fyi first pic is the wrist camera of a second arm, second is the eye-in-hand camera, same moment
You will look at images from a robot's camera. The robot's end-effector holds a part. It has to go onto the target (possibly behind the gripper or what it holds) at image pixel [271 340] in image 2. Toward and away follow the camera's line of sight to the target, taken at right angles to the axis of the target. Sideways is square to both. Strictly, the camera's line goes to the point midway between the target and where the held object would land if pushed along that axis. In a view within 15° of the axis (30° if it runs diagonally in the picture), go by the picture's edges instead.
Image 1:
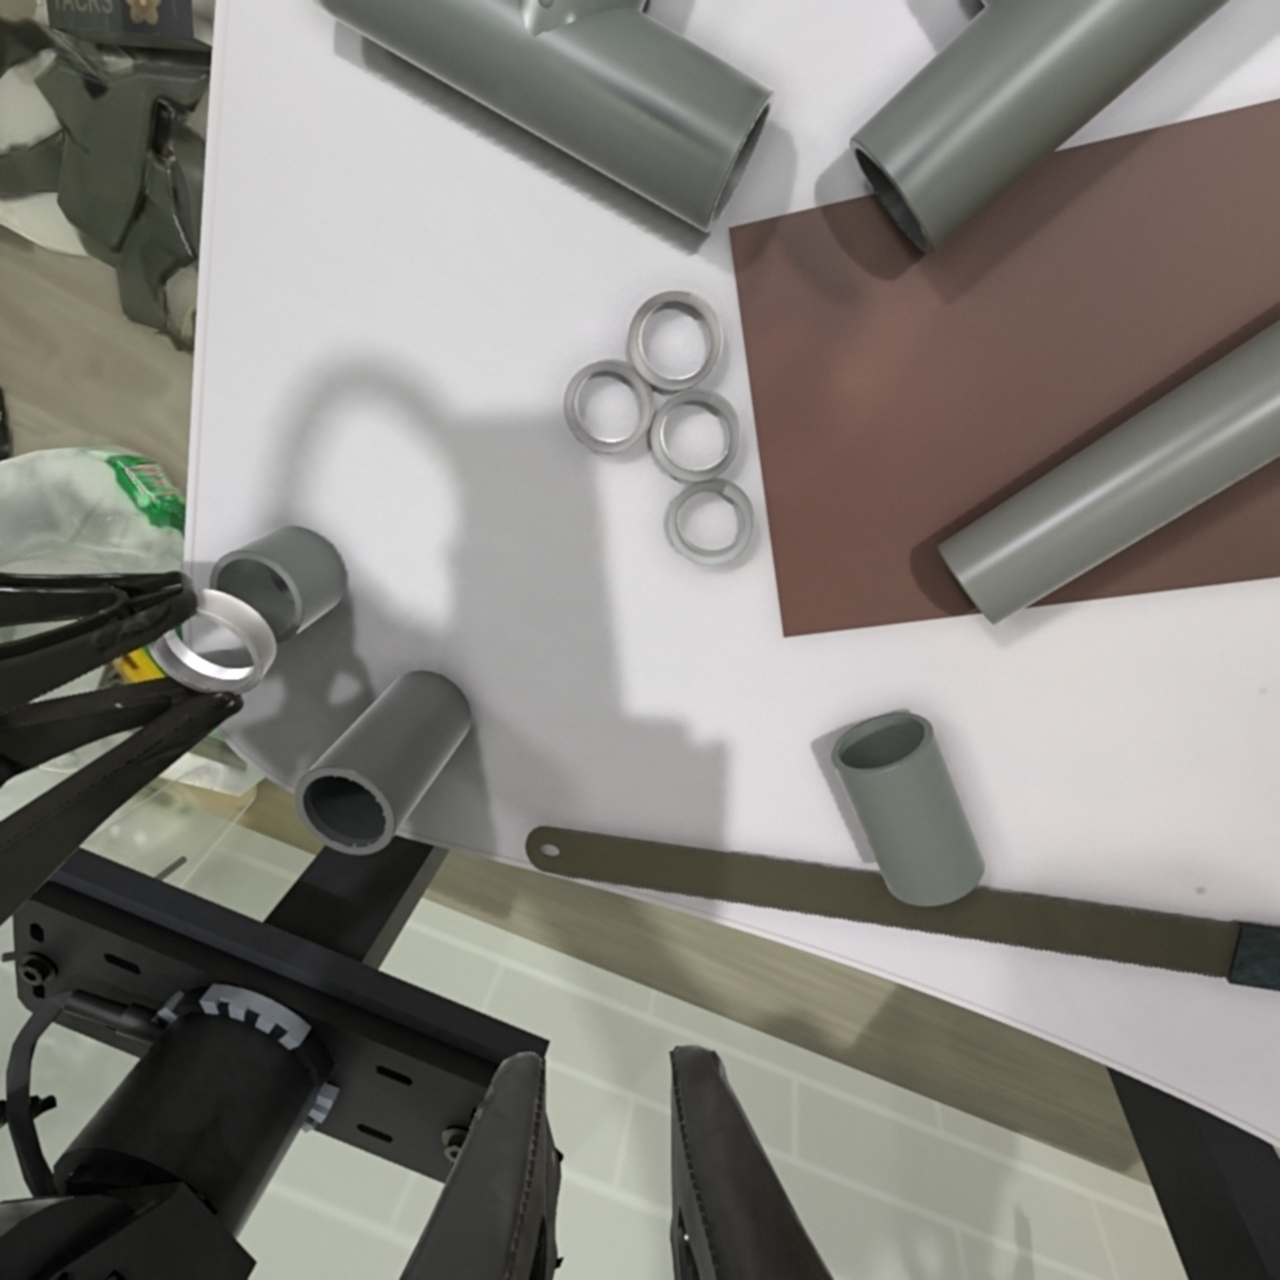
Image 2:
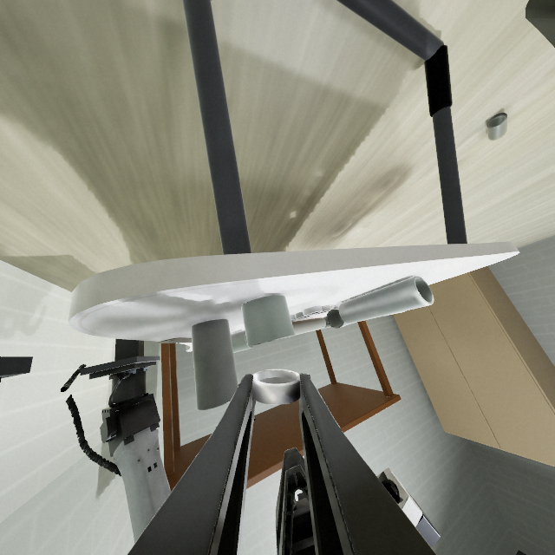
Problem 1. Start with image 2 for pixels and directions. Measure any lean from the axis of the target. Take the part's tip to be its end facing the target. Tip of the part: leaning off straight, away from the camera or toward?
Toward
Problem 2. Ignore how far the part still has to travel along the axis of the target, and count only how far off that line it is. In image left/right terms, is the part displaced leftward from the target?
Yes
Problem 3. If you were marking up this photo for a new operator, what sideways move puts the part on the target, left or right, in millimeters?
Right, 1.5 mm
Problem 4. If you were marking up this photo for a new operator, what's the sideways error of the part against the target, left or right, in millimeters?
Left, 1.5 mm
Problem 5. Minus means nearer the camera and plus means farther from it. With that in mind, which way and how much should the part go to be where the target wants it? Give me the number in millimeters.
-2.3 mm
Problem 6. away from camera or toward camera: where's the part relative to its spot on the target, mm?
away from camera, 2.3 mm
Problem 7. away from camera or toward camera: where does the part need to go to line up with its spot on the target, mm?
toward camera, 2.3 mm
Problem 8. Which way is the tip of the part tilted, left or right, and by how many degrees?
Right, 13 degrees
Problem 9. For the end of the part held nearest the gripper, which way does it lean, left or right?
left
